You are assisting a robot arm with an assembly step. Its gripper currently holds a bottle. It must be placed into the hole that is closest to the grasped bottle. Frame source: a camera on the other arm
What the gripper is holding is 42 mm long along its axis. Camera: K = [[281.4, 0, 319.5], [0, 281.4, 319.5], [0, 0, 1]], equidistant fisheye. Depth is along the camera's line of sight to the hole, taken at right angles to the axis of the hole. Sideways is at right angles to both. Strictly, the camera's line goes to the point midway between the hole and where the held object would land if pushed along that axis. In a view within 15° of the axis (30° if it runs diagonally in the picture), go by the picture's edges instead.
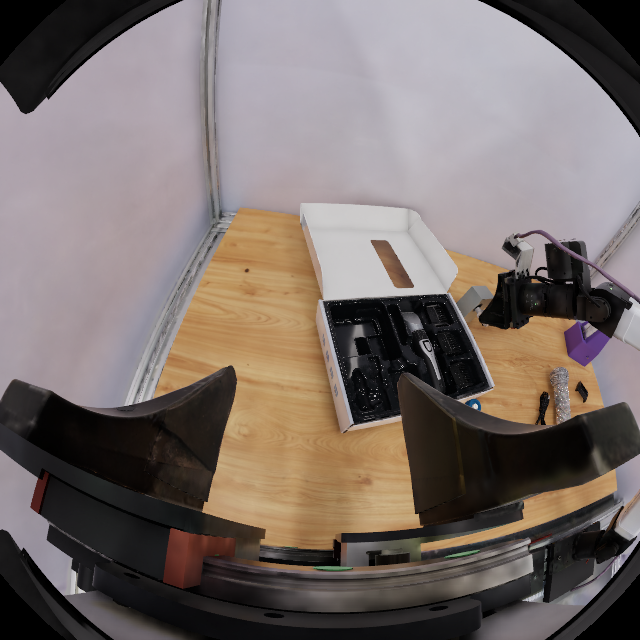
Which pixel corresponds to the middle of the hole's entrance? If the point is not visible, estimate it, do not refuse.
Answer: (477, 307)
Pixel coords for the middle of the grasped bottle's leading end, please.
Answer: (476, 308)
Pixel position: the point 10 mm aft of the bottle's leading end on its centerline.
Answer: (479, 312)
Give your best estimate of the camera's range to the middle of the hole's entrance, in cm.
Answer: 60.8 cm
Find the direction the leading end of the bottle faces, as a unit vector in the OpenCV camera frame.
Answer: [-0.41, -0.76, 0.50]
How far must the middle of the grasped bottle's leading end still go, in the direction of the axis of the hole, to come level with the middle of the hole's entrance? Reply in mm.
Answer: 0.7 mm
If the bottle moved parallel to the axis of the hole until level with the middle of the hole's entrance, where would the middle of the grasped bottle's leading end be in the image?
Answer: (476, 308)
